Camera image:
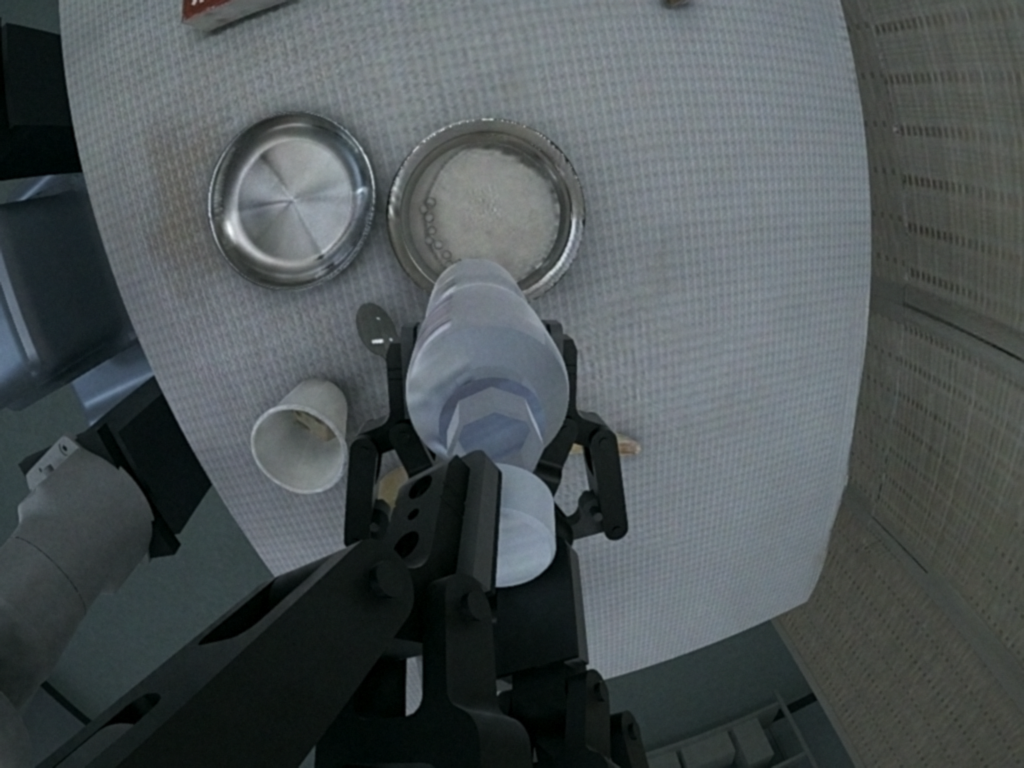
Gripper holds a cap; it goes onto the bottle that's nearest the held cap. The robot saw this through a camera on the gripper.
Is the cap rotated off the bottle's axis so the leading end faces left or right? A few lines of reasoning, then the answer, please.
Leading end at [495, 506]
10 mm back along its center line: [493, 534]
If it were straight, that would be at [498, 530]
The difference has a component of 5.7 px left
At about 3.93 px/mm, that's 5.7 / 3.93 = 1.5 mm
Its tail end leans asin(1.5 / 10) = 9° that way, so its leading end points right
So: Right
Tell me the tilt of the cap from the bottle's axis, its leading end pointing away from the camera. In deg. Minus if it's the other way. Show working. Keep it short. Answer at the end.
If it were straight, the cap would be seen about 39° from end-on
It's seen about 46° from end-on
Its tail end leans 46 - 39 = 7° away from the camera, so its leading end points towards the camera
So: -7
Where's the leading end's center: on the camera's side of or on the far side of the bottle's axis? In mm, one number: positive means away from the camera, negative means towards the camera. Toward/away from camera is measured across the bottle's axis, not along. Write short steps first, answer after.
Leading end at [495, 506], bottle at [495, 451]
Gap along the axis ≈ 5.7 mm
Pushed straight on, it lands at [494, 493]
Its miss has a component of 41.7 px away from the camera
Scale that way ≈ 3.0 px/mm
Offset = 41.7 / 3.0 = 13.9 mm
So: +13.9
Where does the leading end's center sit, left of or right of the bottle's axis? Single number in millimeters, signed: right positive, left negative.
-2.0
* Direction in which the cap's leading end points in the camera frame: [0.03, -0.52, 0.86]
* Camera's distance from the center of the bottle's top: 12.6 cm
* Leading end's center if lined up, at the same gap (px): [497, 463]
